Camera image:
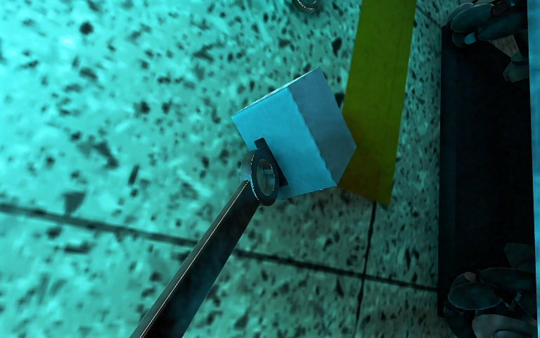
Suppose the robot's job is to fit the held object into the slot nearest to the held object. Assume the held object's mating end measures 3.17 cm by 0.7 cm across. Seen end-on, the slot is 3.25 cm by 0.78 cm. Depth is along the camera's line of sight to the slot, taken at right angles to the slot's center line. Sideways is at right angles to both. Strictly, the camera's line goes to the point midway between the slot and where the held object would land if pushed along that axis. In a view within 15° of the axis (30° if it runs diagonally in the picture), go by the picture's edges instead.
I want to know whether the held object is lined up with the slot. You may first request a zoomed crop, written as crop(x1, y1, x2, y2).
crop(90, 100, 320, 330)
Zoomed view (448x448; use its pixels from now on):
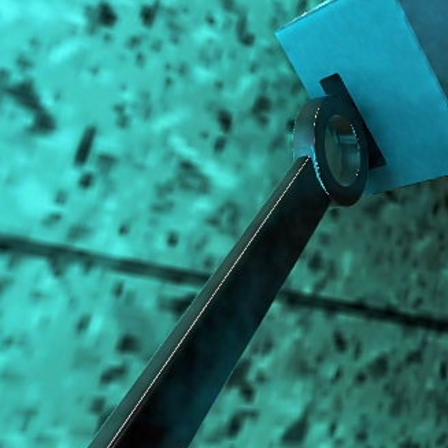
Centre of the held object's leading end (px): (351, 123)
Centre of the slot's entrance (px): (353, 123)
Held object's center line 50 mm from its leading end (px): (281, 230)
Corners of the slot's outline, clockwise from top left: (318, 80), (337, 72), (387, 164), (367, 170)
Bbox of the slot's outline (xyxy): [318, 72, 387, 170]
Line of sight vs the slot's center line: 38 degrees
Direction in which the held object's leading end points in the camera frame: [0.33, -0.52, 0.79]
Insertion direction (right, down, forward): [0.43, -0.46, 0.78]
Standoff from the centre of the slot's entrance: 0.10 cm
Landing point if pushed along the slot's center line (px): (353, 121)
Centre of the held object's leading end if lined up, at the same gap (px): (352, 124)

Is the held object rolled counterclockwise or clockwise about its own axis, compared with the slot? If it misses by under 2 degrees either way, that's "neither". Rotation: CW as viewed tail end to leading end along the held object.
Clockwise

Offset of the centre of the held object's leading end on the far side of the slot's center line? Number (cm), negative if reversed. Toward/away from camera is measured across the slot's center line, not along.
-0.03

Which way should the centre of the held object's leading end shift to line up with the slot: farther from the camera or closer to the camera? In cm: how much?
Farther, 0.03 cm
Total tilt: 7 degrees
